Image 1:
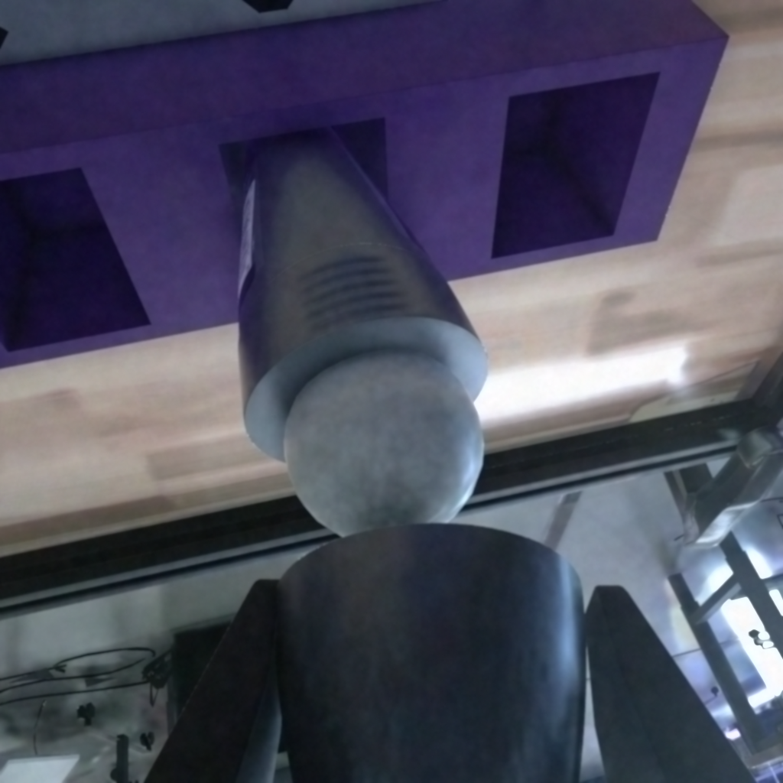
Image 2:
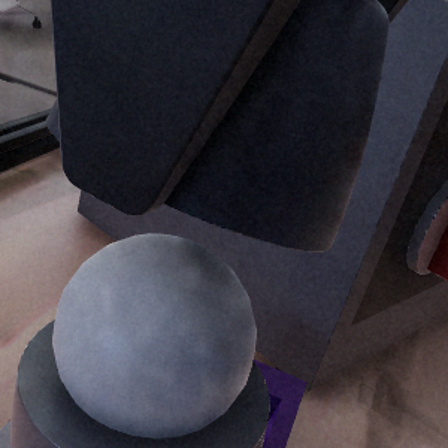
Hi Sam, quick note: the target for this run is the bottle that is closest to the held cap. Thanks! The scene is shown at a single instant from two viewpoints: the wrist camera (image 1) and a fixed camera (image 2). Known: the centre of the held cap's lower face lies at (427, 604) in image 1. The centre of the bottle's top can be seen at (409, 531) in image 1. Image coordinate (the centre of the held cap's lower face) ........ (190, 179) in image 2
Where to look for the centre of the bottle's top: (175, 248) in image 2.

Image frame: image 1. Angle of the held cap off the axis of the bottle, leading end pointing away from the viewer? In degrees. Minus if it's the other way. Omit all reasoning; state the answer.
8
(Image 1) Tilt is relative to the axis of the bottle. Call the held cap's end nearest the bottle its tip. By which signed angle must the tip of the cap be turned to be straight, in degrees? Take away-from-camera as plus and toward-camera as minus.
-8°
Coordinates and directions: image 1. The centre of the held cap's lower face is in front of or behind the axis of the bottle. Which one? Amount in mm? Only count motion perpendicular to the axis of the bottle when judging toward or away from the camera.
behind, 0.6 mm
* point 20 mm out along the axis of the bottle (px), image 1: (444, 658)
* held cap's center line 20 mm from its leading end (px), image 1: (433, 749)
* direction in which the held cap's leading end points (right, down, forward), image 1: [0.00, -0.73, 0.68]
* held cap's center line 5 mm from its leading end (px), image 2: (203, 148)
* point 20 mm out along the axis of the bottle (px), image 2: (207, 127)
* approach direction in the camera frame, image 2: [-0.21, 0.87, 0.45]
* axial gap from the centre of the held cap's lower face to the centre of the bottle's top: 11.7 mm
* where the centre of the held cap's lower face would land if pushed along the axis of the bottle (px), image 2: (172, 247)
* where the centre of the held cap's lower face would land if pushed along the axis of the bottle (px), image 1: (407, 533)
